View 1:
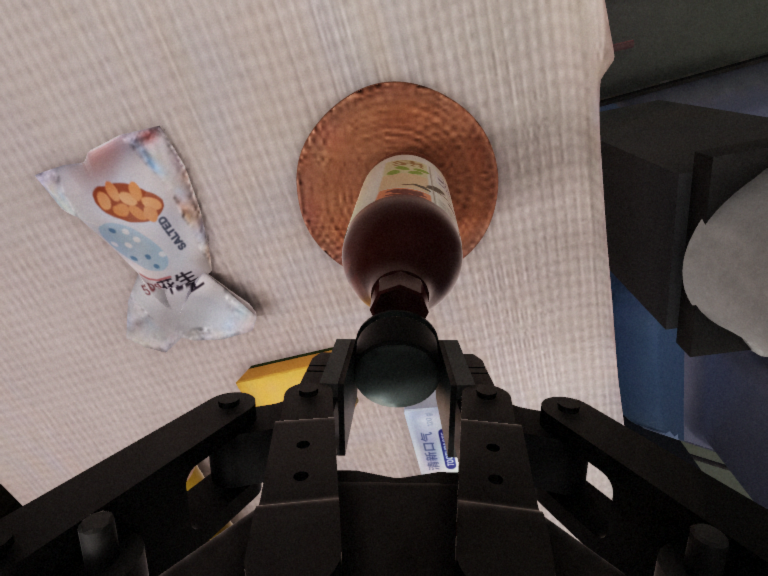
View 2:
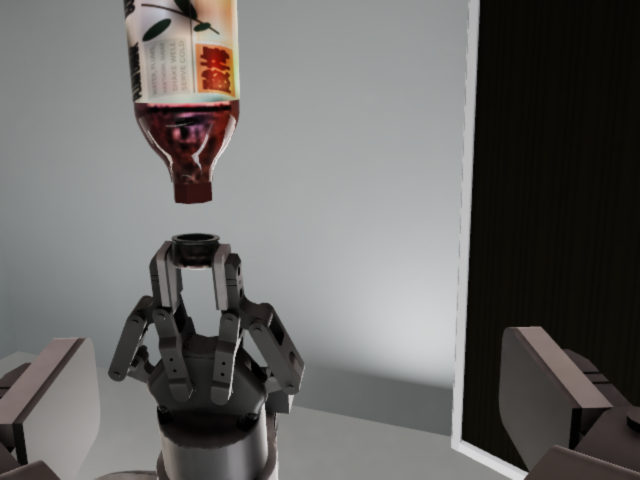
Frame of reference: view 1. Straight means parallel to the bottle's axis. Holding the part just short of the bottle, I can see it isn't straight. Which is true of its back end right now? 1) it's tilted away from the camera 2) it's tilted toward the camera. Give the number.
1

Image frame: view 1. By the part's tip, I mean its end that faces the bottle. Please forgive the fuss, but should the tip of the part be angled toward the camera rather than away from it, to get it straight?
No
